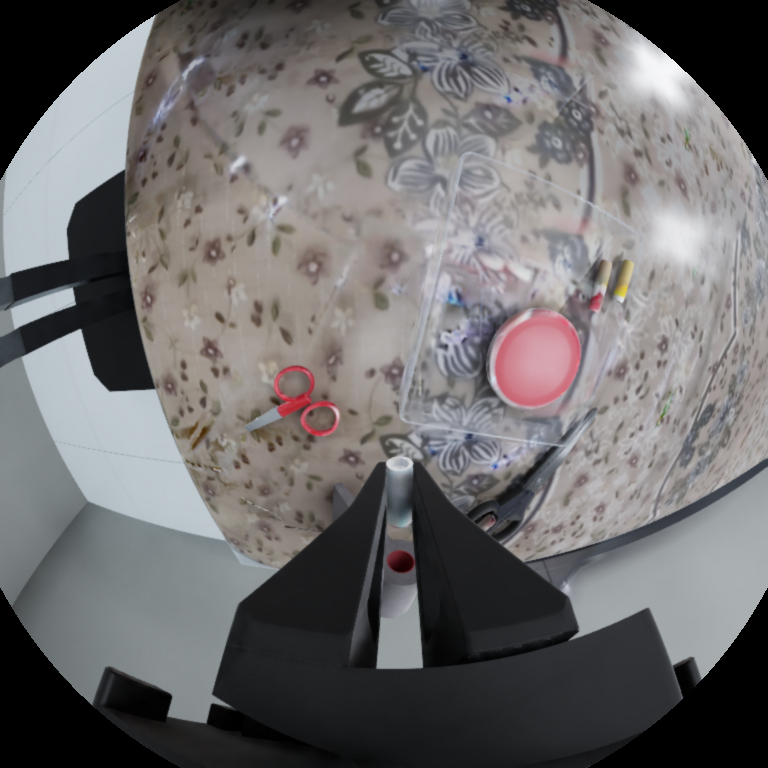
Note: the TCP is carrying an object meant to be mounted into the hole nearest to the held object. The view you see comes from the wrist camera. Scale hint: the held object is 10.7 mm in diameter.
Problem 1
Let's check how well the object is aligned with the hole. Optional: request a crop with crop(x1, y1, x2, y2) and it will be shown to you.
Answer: crop(310, 440, 510, 640)
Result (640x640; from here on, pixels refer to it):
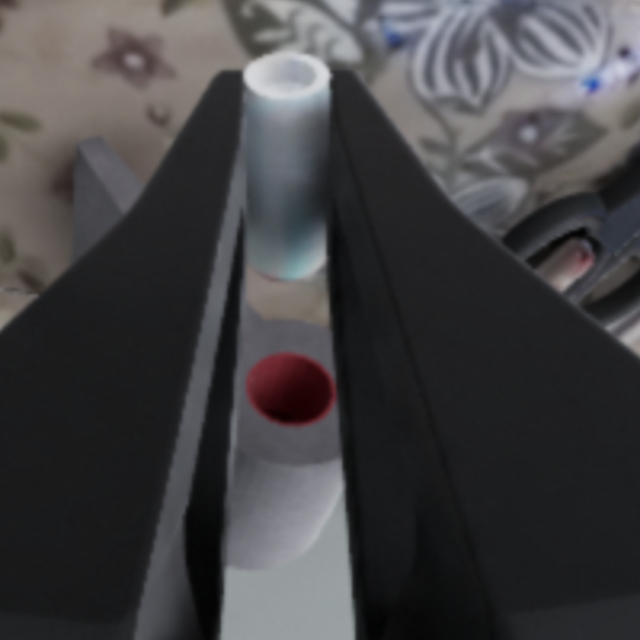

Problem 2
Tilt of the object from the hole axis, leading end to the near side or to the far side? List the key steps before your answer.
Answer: Leading end at x=285, y=256
20 mm back along its center line: x=286, y=134
If it were straight, that would be at x=315, y=145
The difference has a component of 5.3 px to the far side
At about 5.95 px/mm, that's 5.3 / 5.95 = 0.9 mm
Its rear end leans asin(0.9 / 20) = 3° that way, so its leading end points to the near side
So: near side

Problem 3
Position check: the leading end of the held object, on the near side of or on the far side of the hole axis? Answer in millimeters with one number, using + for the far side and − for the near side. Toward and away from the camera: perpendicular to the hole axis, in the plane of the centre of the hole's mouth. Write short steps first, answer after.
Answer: Leading end at x=285, y=256, hole at x=291, y=389
Gap along the axis ≈ 23.7 mm
Pushed straight in, it lands at x=257, y=357
Its miss has a component of 21.5 px to the far side
Scale that way ≈ 5.69 px/mm
Offset = 21.5 / 5.69 = 3.8 mm
So: 3.8

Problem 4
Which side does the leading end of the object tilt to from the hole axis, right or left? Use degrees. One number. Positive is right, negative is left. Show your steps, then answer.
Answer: Leading end at x=285, y=256
20 mm back along its center line: x=286, y=134
If it were straight, that would be at x=315, y=145
The difference has a component of 31.0 px left
At about 8.89 px/mm, that's 31.0 / 8.89 = 3.5 mm
Its rear end leans asin(3.5 / 20) = 10° that way, so its leading end points right
So: 10

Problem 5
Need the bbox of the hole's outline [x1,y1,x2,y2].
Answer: [249, 356, 332, 423]

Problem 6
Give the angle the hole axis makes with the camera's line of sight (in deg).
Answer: 33

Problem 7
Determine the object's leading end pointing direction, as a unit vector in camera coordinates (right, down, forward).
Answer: [0.02, 0.94, 0.33]

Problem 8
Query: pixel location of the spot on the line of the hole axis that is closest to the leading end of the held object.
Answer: x=324, y=290

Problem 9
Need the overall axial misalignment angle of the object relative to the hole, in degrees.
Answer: 10
